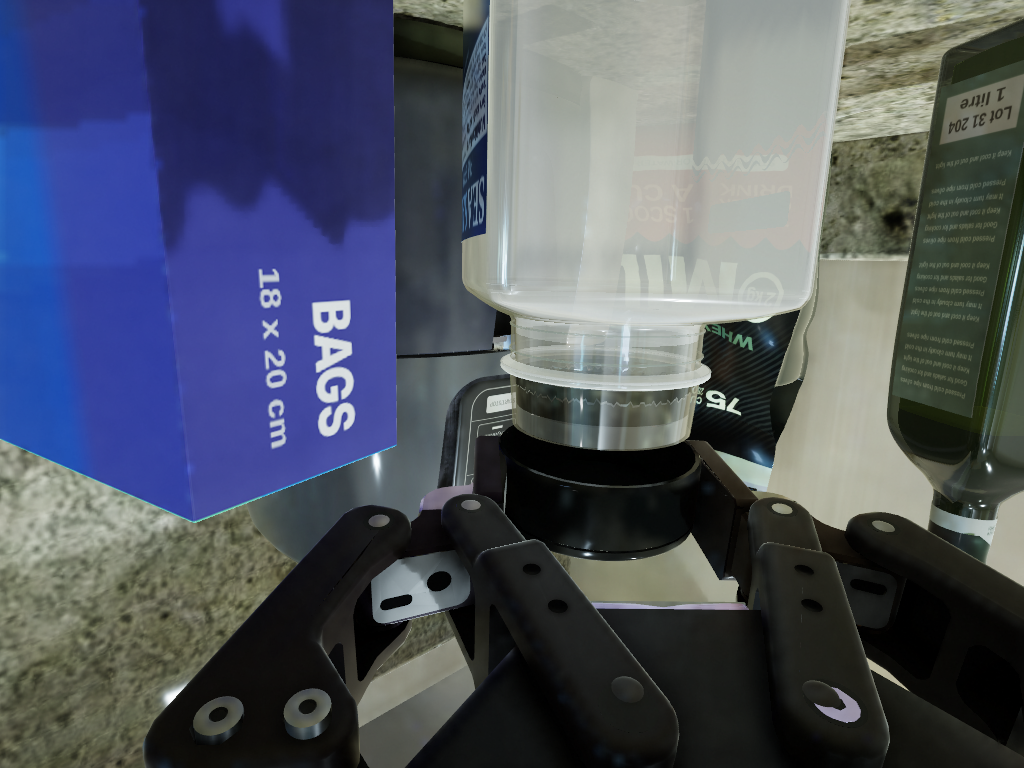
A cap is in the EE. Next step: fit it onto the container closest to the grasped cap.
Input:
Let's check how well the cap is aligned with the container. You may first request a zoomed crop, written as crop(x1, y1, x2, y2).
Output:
crop(410, 350, 800, 740)
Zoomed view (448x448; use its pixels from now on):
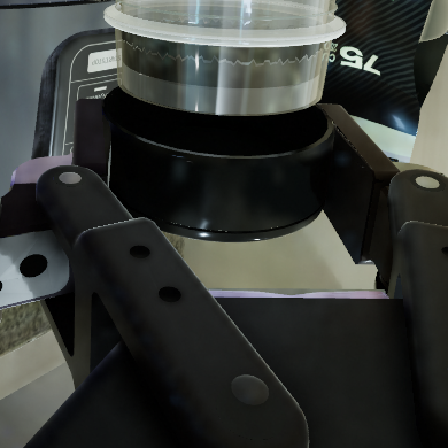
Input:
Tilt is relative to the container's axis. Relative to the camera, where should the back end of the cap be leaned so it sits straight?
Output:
Toward the camera
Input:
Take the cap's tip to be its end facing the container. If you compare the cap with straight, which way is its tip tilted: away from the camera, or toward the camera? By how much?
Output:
Toward the camera, 3 degrees
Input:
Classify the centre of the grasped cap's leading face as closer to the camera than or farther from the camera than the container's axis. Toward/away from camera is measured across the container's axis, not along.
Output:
closer
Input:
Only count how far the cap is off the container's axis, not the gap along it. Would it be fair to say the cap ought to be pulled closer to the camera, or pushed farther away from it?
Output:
pushed
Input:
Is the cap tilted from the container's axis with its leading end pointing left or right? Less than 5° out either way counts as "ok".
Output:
ok
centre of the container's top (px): [217, 84]
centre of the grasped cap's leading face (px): [215, 109]
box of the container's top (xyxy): [117, 60, 322, 115]
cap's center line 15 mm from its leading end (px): [210, 166]
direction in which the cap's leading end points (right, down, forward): [0.04, -0.96, -0.26]
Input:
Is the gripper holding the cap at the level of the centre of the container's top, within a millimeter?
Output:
no
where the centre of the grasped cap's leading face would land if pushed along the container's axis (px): [216, 88]
